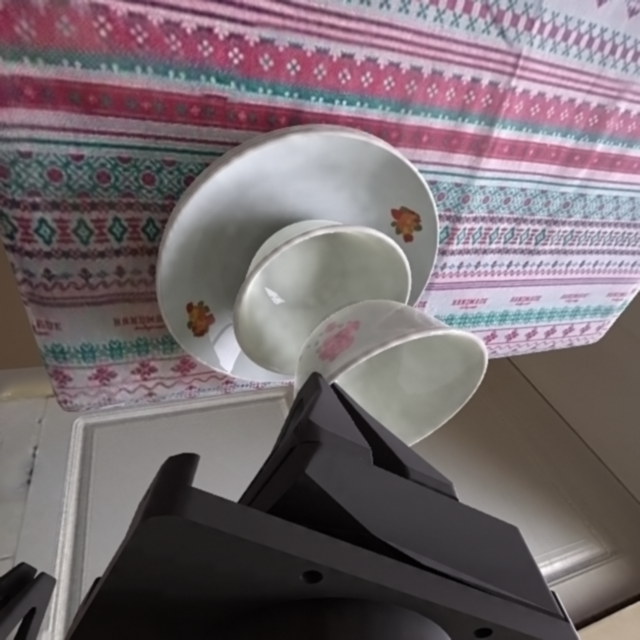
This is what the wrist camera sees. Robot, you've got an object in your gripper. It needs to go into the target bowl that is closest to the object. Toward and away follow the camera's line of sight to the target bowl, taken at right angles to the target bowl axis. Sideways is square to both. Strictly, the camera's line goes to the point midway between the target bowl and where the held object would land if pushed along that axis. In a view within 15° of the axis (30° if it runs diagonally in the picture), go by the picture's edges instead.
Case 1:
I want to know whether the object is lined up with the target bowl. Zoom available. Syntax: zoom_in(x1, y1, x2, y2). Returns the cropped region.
zoom_in(130, 150, 500, 520)
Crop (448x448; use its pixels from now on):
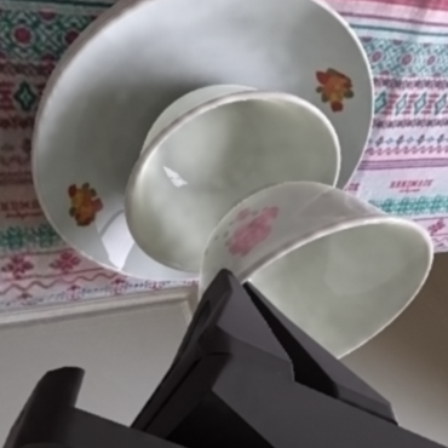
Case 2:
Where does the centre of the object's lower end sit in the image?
[265, 224]
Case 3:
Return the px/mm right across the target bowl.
2.1
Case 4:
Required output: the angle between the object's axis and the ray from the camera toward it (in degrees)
52.8 degrees
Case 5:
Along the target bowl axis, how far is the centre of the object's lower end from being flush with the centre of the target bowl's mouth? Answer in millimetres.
11 mm
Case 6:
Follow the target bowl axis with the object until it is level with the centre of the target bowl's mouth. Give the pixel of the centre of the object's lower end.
[257, 209]
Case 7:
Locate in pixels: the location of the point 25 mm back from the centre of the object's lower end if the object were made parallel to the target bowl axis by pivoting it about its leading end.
[286, 261]
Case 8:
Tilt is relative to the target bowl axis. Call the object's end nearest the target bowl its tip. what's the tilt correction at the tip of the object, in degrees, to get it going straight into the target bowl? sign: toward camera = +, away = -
-4.0°
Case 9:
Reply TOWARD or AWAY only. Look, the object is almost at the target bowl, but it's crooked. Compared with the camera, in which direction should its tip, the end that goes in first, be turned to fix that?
AWAY
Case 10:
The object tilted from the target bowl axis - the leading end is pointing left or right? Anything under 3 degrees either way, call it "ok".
ok
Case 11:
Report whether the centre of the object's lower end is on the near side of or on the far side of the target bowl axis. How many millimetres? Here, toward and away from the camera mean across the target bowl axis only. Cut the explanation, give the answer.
Far side, 15 mm
